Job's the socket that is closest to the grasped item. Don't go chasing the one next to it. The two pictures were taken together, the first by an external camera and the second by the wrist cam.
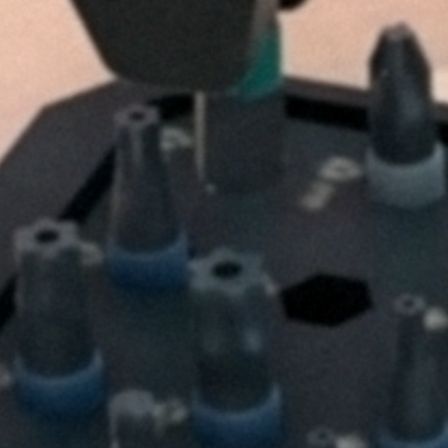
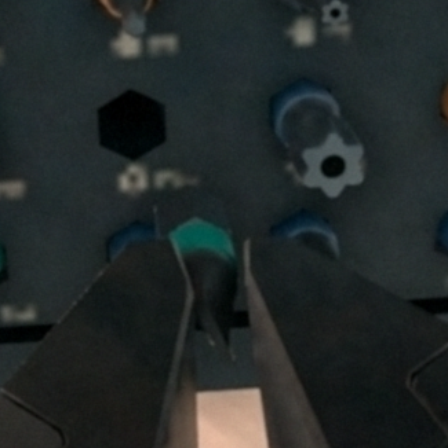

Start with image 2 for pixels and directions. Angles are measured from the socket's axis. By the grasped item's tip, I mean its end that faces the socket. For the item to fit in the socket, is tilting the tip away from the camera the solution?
No
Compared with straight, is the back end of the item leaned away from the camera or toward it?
Toward the camera
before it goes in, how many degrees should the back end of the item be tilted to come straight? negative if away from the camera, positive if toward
-4°
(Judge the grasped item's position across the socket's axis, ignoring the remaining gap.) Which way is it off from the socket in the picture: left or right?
Right
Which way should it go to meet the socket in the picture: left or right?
Left
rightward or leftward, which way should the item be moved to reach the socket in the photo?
leftward
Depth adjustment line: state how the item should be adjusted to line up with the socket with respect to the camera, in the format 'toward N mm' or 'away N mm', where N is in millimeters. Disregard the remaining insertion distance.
toward 5 mm
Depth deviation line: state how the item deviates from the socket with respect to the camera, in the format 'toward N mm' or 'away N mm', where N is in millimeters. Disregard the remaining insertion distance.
away 5 mm
